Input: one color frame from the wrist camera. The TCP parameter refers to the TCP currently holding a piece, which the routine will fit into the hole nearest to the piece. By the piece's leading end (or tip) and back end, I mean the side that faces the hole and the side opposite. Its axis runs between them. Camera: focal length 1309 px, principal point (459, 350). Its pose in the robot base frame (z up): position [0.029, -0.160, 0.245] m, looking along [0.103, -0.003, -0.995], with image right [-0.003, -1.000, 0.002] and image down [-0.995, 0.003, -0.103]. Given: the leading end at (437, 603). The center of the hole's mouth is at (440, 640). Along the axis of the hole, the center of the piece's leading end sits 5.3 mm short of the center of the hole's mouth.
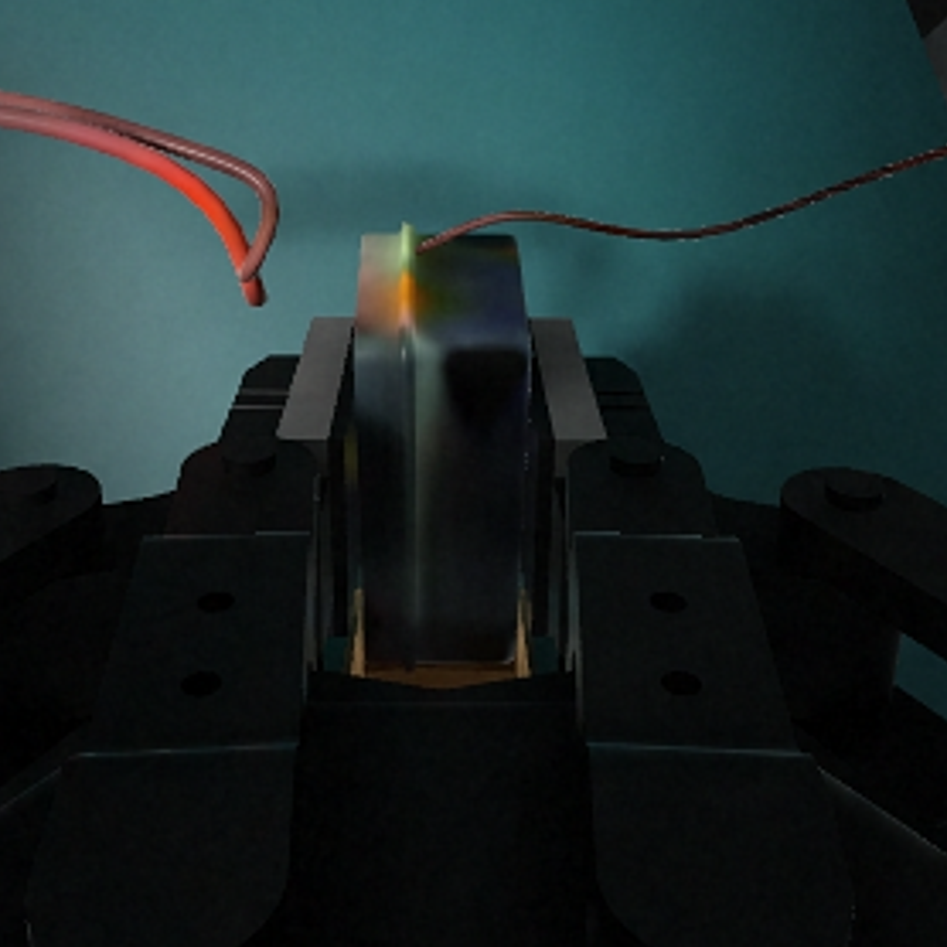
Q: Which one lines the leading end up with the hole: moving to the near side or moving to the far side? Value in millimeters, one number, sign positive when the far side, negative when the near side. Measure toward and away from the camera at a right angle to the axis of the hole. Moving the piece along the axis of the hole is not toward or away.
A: 0.3
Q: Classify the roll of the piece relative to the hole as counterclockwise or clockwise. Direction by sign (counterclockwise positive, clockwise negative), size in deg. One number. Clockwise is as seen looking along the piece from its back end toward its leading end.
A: 1
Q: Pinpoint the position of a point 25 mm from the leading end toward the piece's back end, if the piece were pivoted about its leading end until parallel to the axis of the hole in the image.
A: (436, 412)
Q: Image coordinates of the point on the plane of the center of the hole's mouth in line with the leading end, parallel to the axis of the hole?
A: (438, 641)
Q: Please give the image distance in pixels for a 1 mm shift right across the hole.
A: 7.9
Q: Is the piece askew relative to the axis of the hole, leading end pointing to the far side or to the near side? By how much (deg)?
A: 19° to the far side
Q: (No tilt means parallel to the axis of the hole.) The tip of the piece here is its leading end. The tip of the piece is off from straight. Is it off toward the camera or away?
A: away
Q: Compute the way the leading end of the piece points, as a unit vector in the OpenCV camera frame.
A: [-0.01, 0.83, 0.55]
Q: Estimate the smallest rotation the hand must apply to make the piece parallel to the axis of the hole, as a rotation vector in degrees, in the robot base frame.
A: [0, 19, 1]
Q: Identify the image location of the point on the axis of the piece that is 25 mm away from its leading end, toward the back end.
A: (438, 445)
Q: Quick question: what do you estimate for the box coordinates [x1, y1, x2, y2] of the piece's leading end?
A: [366, 534, 511, 683]
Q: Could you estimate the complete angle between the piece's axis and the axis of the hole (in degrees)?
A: 19
